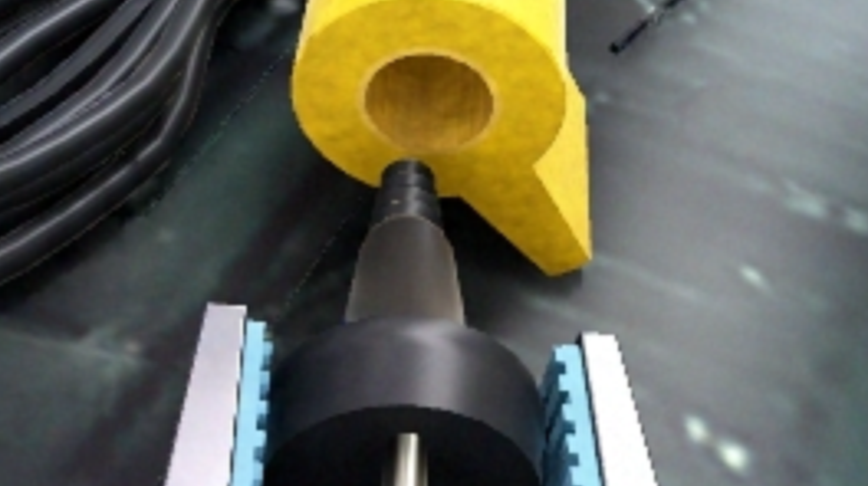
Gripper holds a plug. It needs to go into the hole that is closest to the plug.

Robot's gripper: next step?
Swing the plug's tail end 3° to the left and 10° away from the viewer, pivoting on its leading end. Shift the plug 0.21 cm to the right and 1.19 cm toward the viewer. Then guide it straight in.
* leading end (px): (408, 170)
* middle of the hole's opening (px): (428, 103)
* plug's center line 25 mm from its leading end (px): (405, 276)
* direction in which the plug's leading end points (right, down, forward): [-0.04, -0.57, 0.82]
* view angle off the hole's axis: 42°
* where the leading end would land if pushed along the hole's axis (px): (409, 159)
